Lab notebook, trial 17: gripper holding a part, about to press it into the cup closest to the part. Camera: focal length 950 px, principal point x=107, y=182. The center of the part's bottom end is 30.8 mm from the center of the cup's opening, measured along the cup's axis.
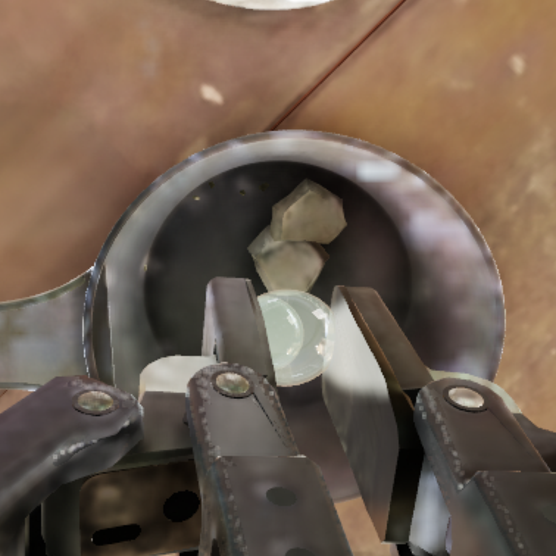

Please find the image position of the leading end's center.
x=282, y=327
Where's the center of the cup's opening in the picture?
x=290, y=330
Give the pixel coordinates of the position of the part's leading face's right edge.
x=332, y=316
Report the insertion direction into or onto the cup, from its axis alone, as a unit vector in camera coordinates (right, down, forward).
[0.11, -0.13, 0.98]
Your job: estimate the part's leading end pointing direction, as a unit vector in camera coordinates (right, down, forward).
[0.04, -0.44, 0.90]
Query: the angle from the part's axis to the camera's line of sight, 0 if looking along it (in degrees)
36
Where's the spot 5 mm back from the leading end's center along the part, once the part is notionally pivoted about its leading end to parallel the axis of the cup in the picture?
x=284, y=335
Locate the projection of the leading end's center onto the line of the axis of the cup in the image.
x=303, y=378
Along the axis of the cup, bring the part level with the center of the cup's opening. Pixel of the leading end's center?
x=272, y=286
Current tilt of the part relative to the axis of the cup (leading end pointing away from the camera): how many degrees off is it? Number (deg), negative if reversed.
-19
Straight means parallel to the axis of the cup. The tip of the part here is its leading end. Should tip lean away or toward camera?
away
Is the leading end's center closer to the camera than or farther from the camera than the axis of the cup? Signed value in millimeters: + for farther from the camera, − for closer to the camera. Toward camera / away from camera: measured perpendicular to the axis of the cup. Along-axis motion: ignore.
-10.3
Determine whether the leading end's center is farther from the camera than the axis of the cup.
No
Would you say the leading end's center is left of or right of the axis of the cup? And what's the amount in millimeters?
1.4 mm left
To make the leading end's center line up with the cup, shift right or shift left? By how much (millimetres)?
1.4 mm right
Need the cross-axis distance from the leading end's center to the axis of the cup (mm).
10.4
